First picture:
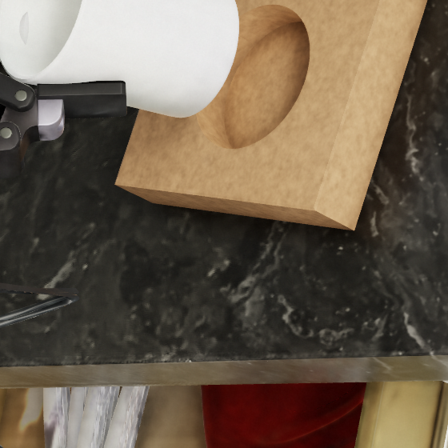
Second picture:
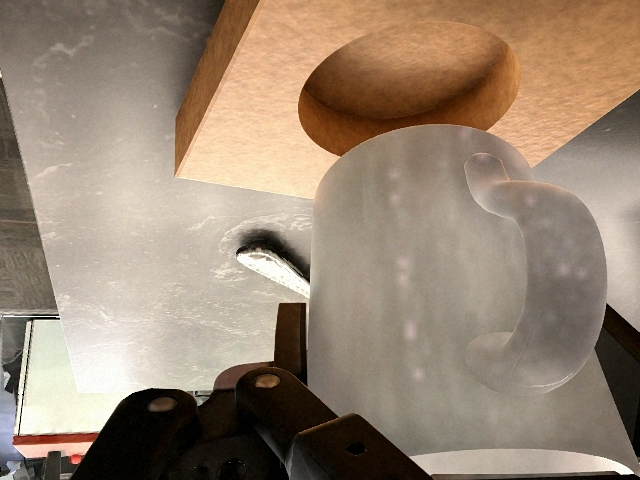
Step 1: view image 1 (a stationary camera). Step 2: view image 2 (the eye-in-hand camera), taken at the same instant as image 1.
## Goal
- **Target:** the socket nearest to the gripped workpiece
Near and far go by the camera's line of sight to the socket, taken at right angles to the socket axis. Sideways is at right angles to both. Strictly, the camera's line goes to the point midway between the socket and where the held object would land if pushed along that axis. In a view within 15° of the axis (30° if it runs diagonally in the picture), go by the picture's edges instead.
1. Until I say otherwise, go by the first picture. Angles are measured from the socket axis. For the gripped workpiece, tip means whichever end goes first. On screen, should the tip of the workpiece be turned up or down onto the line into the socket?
down
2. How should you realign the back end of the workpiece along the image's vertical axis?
Tilt it up
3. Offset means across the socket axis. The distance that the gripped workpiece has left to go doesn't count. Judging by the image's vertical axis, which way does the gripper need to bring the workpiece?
Up
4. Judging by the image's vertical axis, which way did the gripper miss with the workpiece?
Down
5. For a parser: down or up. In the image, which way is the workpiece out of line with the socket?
down
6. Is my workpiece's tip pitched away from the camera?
No.
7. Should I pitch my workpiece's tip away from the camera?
Yes.
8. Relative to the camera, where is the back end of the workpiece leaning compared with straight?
Away from the camera
